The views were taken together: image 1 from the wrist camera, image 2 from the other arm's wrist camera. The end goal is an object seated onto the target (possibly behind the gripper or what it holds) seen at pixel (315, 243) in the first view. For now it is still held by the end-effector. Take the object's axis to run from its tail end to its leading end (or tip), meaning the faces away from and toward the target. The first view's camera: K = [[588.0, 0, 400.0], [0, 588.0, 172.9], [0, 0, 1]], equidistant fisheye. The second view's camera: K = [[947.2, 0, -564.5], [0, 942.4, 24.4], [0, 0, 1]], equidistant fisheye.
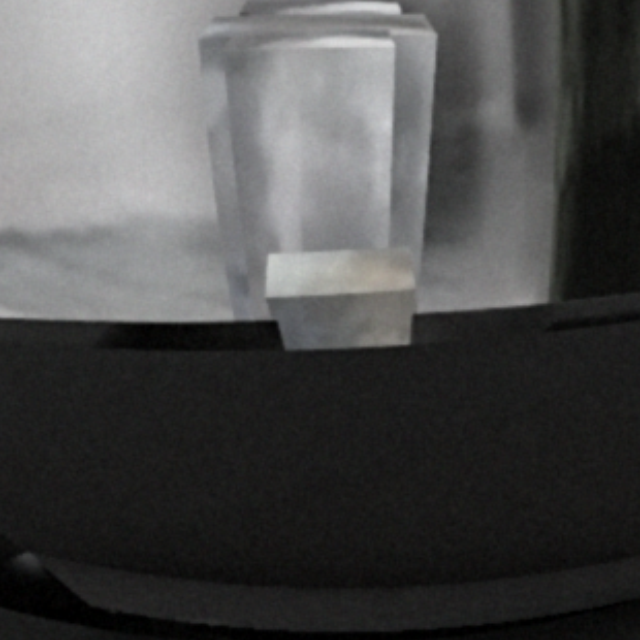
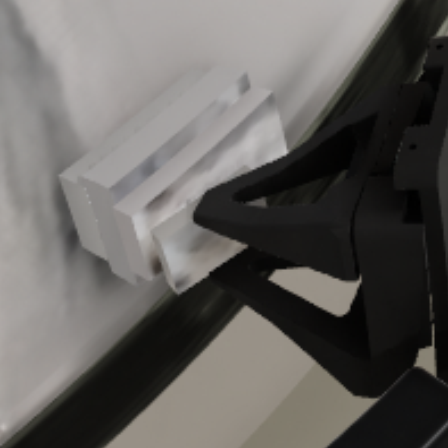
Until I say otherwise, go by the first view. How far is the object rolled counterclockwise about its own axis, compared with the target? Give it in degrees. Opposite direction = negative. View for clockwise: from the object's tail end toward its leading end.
3
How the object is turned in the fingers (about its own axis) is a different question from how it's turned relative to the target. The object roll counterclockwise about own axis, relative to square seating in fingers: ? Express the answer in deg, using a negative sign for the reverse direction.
1
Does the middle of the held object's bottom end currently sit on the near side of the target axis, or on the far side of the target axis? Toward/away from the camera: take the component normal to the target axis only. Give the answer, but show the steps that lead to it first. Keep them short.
The first view: leading end at [346, 317], target at [315, 243]
The second view: leading end at [207, 224], target at [215, 185]
Let g be the gap along the axis, d the offset away from the first view's camera, and s the offset to the right in the first view
s ≈ 5.8 mm
In the first view it looks 14.8 mm out along the axis: 0.58 g + 0.81 d - 0.03 s = 14.8
In the second view it looks 2.1 mm out along the axis: 0.74 g - 0.45 d + 0.5 s = 2.1
Solving: g = 7.1 mm, d = 13.4 mm
Answer: Far side
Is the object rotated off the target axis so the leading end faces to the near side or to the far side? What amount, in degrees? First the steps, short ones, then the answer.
If it were straight, the object would be seen about 43° from end-on
It's seen about 57° from end-on
Its tail end leans 57 - 43 = 14° to the far side, so its leading end points to the near side
Answer: Near side, 14 degrees
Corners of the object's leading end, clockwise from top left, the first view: [268, 254], [410, 246], [406, 362], [299, 368]
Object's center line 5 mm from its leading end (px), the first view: [347, 338]
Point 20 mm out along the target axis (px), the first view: [315, 311]
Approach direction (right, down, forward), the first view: [-0.11, -0.48, 0.87]
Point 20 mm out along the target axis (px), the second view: [252, 199]
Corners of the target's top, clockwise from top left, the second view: [130, 216], [273, 90], [288, 156], [149, 282]
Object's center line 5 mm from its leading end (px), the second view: [213, 230]
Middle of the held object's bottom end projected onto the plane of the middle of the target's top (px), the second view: [194, 219]
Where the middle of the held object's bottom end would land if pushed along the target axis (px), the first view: [345, 294]
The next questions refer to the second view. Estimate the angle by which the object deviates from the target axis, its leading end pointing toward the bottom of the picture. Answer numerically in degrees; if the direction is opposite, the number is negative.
-11
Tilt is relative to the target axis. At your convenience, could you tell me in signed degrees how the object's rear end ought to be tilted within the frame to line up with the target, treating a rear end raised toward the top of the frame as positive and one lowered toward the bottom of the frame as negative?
+11°
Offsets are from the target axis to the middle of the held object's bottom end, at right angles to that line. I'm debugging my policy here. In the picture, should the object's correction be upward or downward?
Upward
